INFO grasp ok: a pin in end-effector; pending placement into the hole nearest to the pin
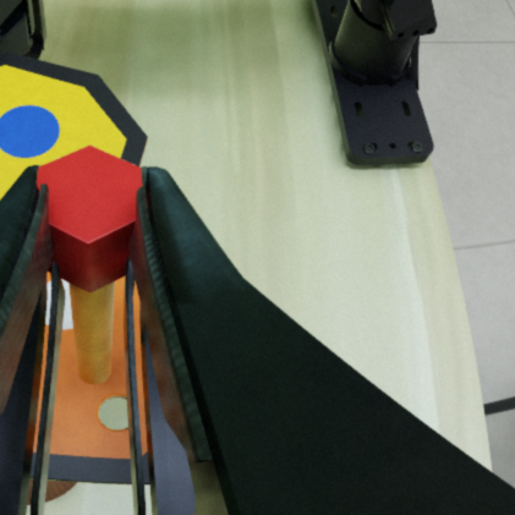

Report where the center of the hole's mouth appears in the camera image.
[117, 412]
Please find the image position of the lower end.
[94, 371]
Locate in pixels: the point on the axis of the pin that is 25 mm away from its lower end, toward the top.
[93, 336]
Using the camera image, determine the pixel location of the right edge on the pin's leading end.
[111, 371]
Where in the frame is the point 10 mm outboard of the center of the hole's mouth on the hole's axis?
[117, 405]
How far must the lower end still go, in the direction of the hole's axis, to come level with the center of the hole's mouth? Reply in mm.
Hard to tell when looking along the axis: about 1 to 19 mm. A side view would help.
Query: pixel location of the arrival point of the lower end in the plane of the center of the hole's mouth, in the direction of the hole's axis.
[95, 381]
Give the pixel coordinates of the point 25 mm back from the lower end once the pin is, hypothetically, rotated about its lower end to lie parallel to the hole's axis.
[91, 344]
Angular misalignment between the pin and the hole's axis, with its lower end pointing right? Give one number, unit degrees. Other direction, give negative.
-1
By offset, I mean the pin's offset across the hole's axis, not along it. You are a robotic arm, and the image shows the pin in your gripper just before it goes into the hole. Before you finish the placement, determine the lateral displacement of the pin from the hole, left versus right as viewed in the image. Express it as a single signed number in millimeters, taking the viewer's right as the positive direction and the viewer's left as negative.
-6 mm
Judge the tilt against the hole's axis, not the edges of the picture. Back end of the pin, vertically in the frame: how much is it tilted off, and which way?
4°, up
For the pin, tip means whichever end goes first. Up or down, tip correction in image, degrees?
Up 4°
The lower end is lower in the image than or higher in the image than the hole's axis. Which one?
higher
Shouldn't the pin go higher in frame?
No
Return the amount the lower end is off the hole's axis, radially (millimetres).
10
